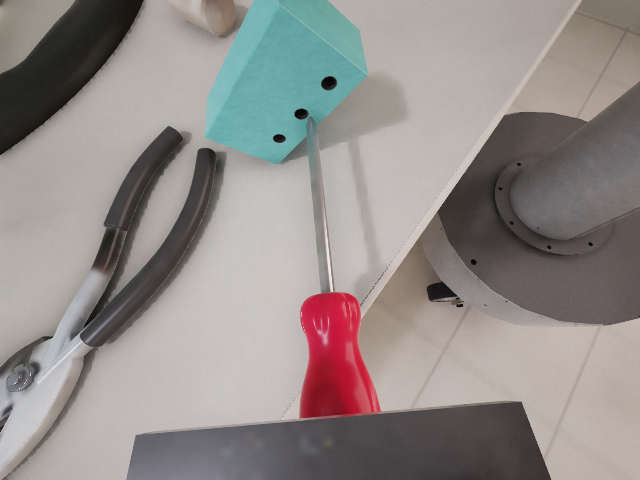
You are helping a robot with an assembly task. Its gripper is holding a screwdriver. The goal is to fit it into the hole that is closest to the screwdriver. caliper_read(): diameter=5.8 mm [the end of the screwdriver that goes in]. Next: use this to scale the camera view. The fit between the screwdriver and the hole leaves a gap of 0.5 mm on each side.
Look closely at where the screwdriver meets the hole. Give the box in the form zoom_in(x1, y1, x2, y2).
zoom_in(260, 90, 360, 190)
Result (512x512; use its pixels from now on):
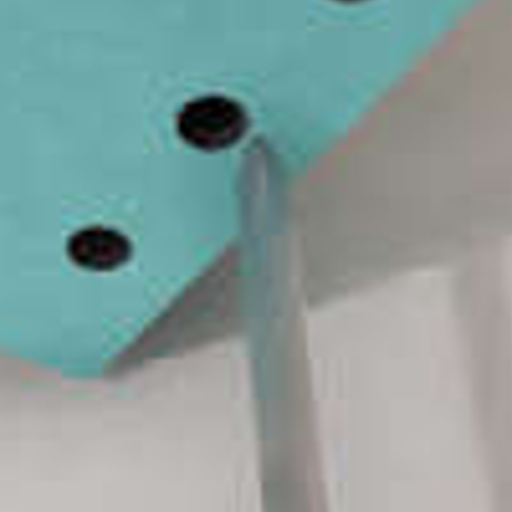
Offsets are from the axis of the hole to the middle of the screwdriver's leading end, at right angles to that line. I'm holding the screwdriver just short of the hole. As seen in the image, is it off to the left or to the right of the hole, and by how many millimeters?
To the right, 4.4 mm
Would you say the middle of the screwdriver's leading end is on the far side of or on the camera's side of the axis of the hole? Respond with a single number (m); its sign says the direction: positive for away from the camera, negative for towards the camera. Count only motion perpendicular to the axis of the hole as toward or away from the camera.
-0.0001
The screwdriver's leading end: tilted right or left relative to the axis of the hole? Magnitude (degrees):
0°
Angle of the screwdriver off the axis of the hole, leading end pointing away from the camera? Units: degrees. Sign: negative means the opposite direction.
1
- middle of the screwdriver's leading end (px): (256, 138)
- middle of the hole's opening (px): (212, 123)
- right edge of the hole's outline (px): (245, 121)
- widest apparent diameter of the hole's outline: 67 px
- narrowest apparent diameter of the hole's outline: 52 px
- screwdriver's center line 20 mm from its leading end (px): (272, 297)
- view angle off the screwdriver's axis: 45°
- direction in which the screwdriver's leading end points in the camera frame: [-0.09, -0.93, 0.35]
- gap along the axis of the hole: 0.0024 m
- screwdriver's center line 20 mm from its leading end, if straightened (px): (271, 301)
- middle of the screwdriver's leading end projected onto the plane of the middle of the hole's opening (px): (255, 119)
